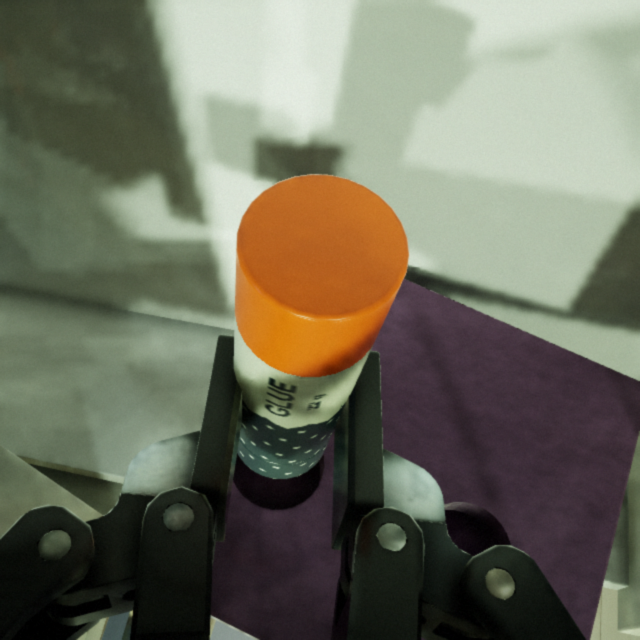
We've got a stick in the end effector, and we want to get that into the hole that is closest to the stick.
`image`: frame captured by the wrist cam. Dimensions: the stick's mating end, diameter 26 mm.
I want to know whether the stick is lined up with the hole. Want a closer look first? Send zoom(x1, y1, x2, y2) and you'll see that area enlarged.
zoom(190, 270, 480, 560)
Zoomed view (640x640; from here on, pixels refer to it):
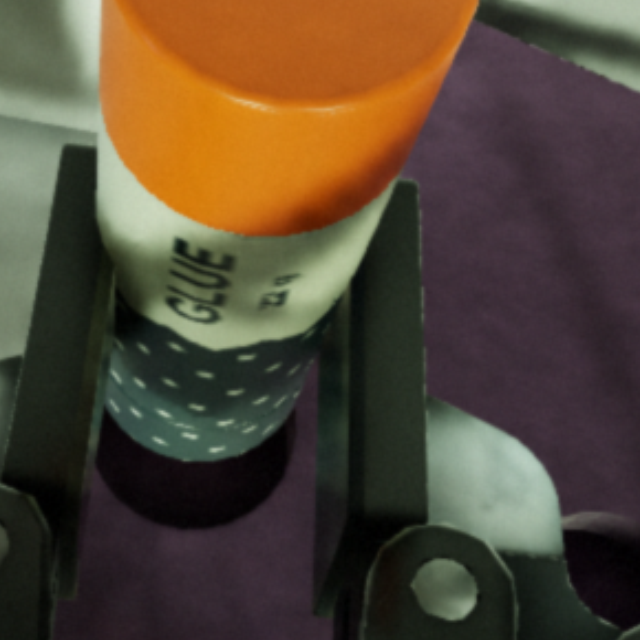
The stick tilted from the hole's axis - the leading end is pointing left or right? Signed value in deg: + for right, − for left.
-1
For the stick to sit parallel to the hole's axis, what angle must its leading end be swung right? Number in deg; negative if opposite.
1
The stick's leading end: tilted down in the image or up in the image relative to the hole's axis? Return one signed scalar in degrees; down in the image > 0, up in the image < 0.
1
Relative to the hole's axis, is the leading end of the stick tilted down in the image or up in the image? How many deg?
1° down
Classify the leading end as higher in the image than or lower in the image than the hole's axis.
higher
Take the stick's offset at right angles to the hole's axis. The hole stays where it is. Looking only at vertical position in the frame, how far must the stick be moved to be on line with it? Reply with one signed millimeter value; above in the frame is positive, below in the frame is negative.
-4 mm
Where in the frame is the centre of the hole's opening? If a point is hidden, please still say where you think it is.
[192, 423]
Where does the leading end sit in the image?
[199, 357]
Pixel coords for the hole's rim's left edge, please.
[87, 421]
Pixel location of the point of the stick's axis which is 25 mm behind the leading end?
[212, 287]
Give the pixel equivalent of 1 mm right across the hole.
7.6
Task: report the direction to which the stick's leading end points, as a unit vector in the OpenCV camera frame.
[-0.11, 0.45, 0.89]
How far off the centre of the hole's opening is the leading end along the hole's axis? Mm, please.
Can't tell exactly from nearly end-on: probably 3 to 24 mm. A look from the side would settle it.
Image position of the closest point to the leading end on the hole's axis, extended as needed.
[198, 387]
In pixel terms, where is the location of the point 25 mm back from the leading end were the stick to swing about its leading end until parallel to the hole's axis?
[210, 290]
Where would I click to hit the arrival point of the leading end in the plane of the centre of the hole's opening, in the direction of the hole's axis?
[194, 395]
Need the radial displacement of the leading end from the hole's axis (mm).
4
